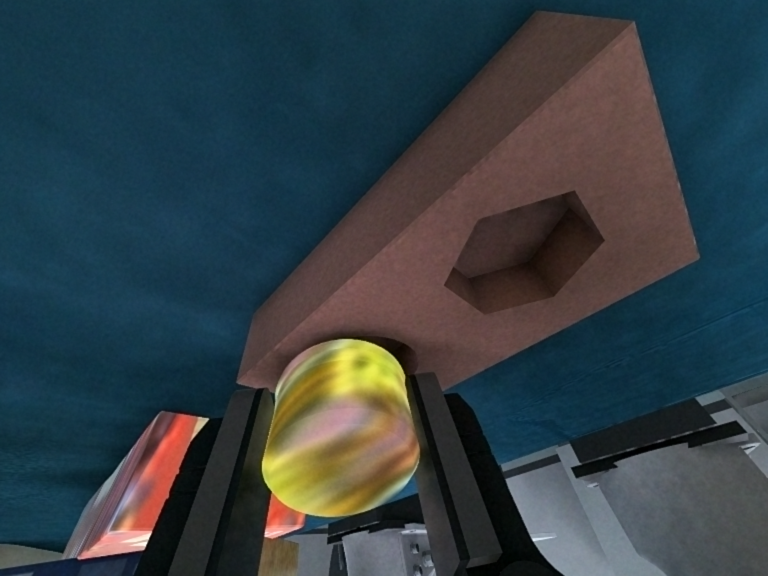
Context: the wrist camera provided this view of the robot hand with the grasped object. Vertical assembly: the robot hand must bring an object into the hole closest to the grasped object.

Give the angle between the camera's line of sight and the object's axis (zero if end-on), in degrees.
43
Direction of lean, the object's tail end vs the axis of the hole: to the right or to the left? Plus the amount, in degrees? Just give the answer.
0°
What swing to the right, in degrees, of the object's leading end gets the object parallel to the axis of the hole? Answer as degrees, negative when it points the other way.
0
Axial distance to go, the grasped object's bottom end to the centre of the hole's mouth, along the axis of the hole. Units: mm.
8.9 mm
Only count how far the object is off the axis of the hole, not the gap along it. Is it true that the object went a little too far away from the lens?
No
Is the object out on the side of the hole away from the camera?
No
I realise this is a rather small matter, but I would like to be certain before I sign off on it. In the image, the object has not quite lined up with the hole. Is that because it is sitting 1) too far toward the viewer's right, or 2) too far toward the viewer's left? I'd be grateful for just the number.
2
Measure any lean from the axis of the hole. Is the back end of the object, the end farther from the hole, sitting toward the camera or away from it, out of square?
Toward the camera
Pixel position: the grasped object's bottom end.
(342, 390)
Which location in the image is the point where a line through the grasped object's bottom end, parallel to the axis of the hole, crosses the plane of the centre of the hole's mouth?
(342, 362)
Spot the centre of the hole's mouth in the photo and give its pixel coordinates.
(360, 371)
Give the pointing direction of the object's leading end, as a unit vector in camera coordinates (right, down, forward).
[-0.13, -0.41, 0.90]
